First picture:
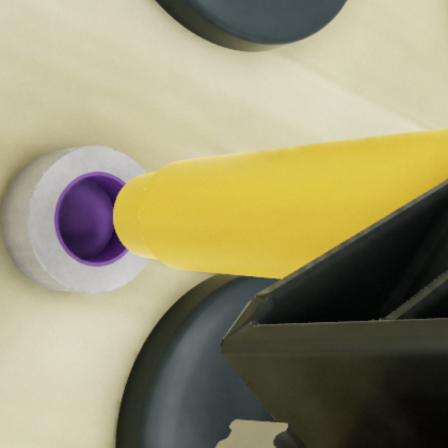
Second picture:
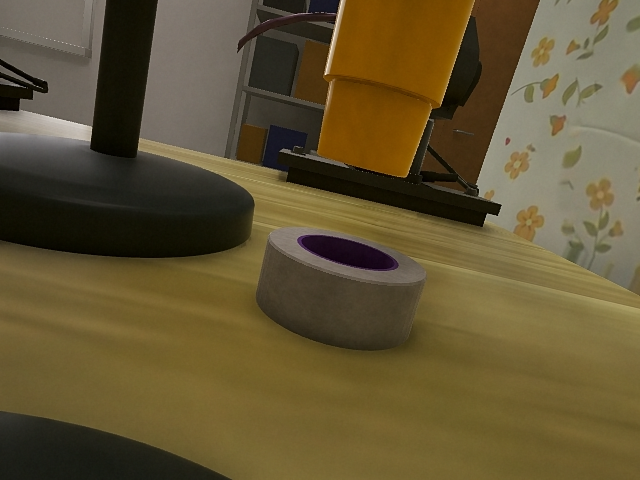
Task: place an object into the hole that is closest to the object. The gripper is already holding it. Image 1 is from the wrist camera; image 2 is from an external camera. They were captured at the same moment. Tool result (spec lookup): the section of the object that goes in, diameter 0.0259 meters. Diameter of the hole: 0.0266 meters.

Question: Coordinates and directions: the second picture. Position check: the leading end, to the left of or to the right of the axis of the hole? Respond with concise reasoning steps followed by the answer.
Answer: Leading end at [361, 166], hole at [347, 251]
Gap along the axis ≈ 23.6 mm
Pushed straight in, it lands at [339, 250]
Its miss has a component of 8.1 px to the left
Scale that way ≈ 3.61 px/mm
Offset = 8.1 / 3.61 = 2.2 mm
Final answer: left
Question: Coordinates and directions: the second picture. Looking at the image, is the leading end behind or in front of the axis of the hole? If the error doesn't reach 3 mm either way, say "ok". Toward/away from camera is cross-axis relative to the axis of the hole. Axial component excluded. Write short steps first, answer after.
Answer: The second picture: leading end at [361, 166], hole at [347, 251]
The first picture: leading end at [149, 215], hole at [98, 218]
Let g be the gap along the axis, d the offset away from the second picture's camera, and s the offset to the right in the second picture
s ≈ -2.2 mm
In the second picture it looks 22.5 mm out along the axis: 0.97 g + 0.24 d = 22.5
In the first picture it looks -0.6 mm across the axis (down is positive): 0.92 d - 0.39 s = -0.6
Solving: g = 23.6 mm, d = -1.6 mm
Final answer: ok
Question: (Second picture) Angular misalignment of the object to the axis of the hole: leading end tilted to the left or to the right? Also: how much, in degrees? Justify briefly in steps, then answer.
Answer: Leading end at [361, 166]
30 mm back along its center line: [393, 46]
If it were straight, that would be at [392, 46]
The difference has a component of 1.6 px to the right
At about 4.07 px/mm, that's 1.6 / 4.07 = 0.4 mm
Its rear end leans asin(0.4 / 30) = 1° that way, so its leading end points to the left
Final answer: left, 1°
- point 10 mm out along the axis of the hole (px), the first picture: [116, 218]
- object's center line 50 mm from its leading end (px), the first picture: [258, 213]
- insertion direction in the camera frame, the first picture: [-0.72, 0.06, 0.69]
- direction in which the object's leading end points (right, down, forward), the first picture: [-0.71, 0.05, 0.70]
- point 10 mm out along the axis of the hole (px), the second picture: [356, 216]
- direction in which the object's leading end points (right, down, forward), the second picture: [-0.24, 0.94, 0.22]
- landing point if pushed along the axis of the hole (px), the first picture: [106, 216]
